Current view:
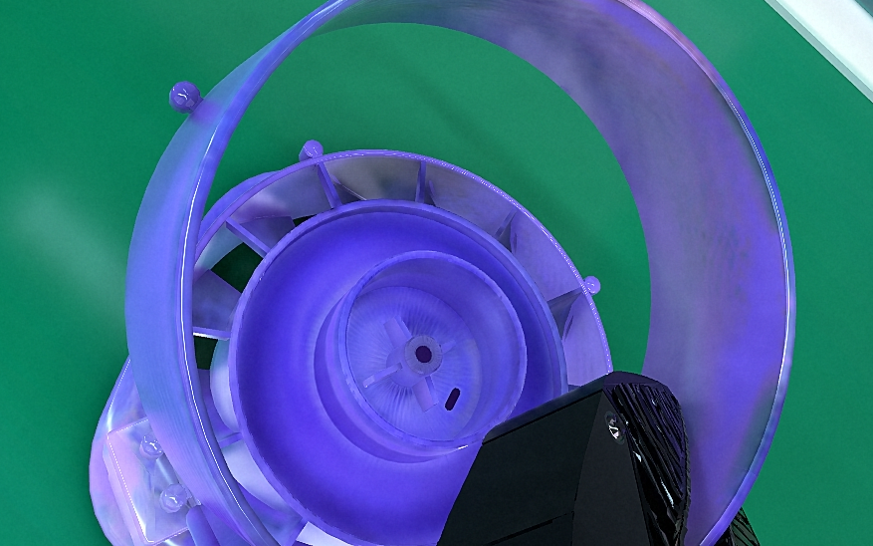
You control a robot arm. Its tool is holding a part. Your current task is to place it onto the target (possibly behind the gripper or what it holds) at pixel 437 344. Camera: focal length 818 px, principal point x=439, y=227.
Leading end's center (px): x=427, y=292
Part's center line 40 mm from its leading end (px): x=513, y=295
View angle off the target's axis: 27°
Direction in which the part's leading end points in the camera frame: [-0.40, 0.06, 0.91]
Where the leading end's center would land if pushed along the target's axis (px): x=398, y=317
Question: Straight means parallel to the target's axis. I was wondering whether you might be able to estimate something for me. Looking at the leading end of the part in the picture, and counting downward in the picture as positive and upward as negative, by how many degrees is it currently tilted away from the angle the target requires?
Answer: -18°
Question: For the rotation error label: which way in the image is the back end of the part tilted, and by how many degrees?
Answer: Right, 3°
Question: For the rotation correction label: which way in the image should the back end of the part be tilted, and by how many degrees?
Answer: Left, 3°
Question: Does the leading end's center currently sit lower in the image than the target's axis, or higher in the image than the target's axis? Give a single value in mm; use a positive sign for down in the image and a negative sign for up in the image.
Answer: -5.7
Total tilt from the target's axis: 18°
